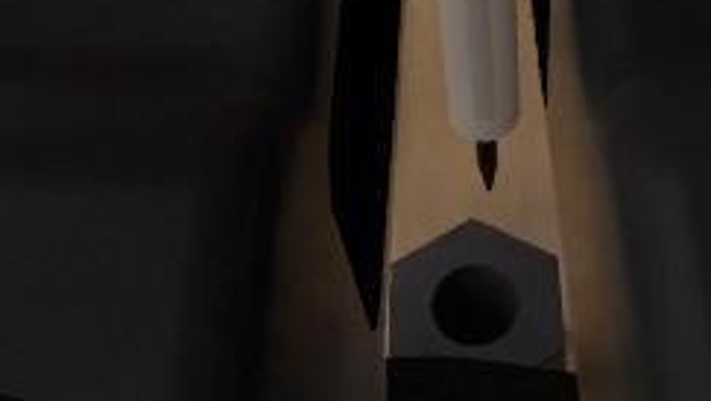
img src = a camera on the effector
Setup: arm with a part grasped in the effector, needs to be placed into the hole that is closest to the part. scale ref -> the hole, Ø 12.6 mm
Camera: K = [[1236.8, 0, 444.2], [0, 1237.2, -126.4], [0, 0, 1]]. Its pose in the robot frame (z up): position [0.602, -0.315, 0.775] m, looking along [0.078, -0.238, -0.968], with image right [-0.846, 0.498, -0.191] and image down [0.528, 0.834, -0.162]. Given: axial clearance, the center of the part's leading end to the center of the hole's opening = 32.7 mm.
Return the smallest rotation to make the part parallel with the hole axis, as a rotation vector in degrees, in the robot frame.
[0, 1, 1]
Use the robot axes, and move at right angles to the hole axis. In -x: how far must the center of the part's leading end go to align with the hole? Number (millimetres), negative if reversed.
-3
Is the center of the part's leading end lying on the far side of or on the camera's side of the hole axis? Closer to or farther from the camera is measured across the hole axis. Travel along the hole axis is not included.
Camera's side
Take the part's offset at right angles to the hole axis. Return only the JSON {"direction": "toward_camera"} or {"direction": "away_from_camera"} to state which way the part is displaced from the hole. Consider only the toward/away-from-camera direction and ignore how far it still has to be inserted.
{"direction": "toward_camera"}
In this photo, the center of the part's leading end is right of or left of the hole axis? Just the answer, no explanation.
Right
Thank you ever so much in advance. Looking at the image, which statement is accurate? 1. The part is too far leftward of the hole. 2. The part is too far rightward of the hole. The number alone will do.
2
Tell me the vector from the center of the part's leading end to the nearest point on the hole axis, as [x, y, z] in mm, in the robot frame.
[2.8, -3.2, -0.6]
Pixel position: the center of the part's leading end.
(489, 188)
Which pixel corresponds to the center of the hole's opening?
(474, 304)
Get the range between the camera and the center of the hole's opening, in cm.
18.8 cm
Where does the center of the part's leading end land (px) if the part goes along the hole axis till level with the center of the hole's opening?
(501, 315)
